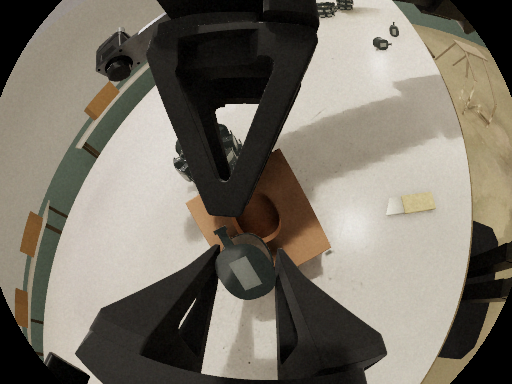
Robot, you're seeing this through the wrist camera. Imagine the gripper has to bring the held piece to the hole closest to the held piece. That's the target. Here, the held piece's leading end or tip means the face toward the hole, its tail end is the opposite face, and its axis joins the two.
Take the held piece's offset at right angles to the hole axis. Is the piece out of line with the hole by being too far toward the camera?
No
